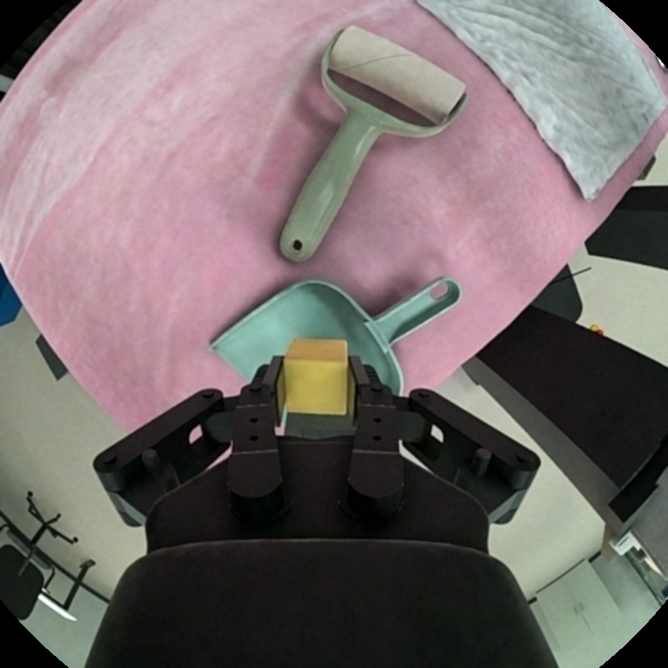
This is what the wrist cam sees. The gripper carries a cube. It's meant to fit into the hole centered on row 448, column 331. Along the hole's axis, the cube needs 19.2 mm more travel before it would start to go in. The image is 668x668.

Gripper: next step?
Roll the cube 4.7° counterclockwise, as seen from its rear end. Move the cube 8 mm right and 21 mm closer to the camera. Then push it straight in.
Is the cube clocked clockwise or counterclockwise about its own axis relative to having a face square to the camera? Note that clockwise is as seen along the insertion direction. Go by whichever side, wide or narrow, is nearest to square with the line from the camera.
Clockwise
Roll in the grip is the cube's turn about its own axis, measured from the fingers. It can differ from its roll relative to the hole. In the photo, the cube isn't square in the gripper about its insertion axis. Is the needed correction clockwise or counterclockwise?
Counterclockwise
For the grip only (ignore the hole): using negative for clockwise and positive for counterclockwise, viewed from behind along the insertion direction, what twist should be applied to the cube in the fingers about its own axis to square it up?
4.4°
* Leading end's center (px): x=318, y=399
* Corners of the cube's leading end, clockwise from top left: x=295, y=385, x=345, y=386, x=346, y=415, x=286, y=413
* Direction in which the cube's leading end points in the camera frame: [-0.02, 0.95, 0.30]
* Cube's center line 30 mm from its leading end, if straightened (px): x=318, y=350
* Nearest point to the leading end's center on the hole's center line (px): x=332, y=419
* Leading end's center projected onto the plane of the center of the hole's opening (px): x=318, y=426
